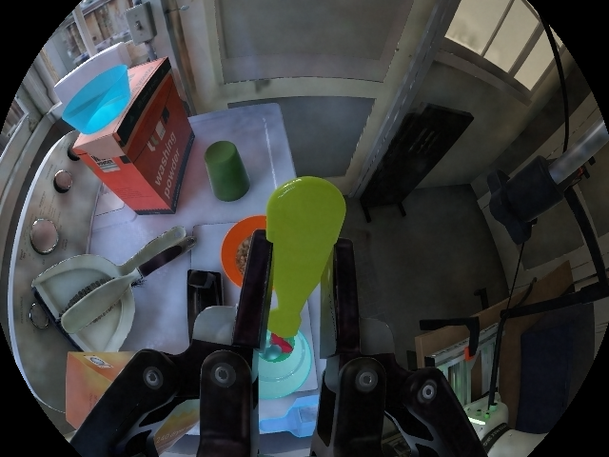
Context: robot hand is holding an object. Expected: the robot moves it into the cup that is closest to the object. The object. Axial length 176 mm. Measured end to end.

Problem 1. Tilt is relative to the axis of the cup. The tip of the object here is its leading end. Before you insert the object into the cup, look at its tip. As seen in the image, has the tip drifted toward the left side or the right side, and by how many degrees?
The left side, 3 degrees
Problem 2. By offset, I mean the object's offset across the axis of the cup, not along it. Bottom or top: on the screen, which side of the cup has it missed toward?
top
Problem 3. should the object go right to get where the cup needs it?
no
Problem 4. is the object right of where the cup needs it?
yes
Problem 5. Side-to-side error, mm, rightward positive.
17 mm
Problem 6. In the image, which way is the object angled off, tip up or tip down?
Tip down
